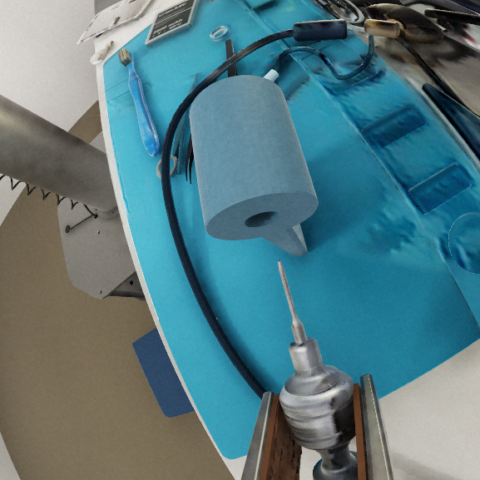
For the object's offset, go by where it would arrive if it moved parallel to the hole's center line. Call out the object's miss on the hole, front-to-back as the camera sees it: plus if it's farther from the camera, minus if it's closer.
-3.7 mm

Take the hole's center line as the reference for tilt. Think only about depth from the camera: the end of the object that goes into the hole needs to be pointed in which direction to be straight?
Away from the camera

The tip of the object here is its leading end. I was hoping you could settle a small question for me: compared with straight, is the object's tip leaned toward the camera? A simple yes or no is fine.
Yes

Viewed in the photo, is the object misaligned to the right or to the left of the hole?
Right
